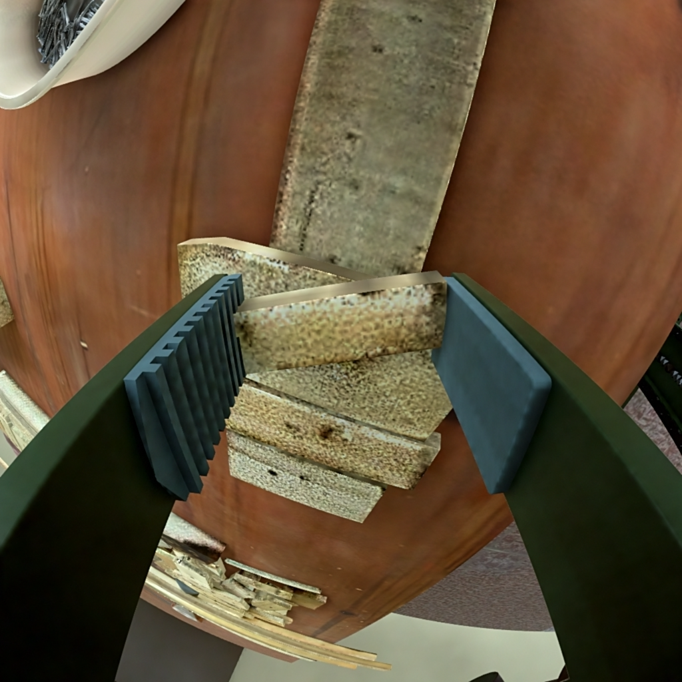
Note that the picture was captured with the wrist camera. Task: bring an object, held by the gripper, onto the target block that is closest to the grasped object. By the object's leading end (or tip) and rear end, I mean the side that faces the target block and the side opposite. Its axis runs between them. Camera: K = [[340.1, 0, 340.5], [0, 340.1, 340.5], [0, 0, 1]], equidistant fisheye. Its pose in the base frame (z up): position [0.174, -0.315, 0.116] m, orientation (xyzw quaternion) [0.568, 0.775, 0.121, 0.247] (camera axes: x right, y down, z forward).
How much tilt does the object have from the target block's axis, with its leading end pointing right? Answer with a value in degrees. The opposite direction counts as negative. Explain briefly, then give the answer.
Leading end at (339, 314)
10 mm back along its center line: (339, 333)
If it were straight, that would be at (328, 333)
The difference has a component of 11.3 px right
At about 4.41 px/mm, that's 11.3 / 4.41 = 2.6 mm
Its rear end leans asin(2.6 / 10) = 15° that way, so its leading end points left
=> -15

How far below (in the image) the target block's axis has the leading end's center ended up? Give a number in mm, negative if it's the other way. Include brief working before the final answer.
Leading end at (339, 314), target block at (313, 342)
Gap along the axis ≈ 12.8 mm
Pushed straight on, it lands at (351, 296)
Its miss has a component of 50.1 px up in the image
Scale that way ≈ 3.07 px/mm
Offset = 50.1 / 3.07 = 16.3 mm
=> -16.3

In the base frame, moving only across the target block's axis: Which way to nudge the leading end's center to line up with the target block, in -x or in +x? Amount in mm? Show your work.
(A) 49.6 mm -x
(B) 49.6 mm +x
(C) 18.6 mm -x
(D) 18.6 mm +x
Move right ≈ -11.6 mm, along [-0.24, 0.97, 0.00]
Move down in the image ≈ 16.3 mm, along [0.97, 0.24, 0.00]
x: -11.6 × -0.24 + 16.3 × 0.97 = 18.6 mm
=> D

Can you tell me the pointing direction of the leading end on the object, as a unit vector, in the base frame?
[0.07, -0.25, -0.97]

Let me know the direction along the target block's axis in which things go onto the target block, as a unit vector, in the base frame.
[0.00, 0.00, -1.00]

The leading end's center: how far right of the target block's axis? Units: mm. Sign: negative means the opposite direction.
11.6

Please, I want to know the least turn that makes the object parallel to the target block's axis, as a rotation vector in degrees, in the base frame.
[14, 4, 0]

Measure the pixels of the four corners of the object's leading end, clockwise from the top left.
(235, 300), (436, 270), (438, 330), (253, 356)

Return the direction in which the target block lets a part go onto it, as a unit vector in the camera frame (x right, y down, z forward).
[0.25, -0.47, 0.85]
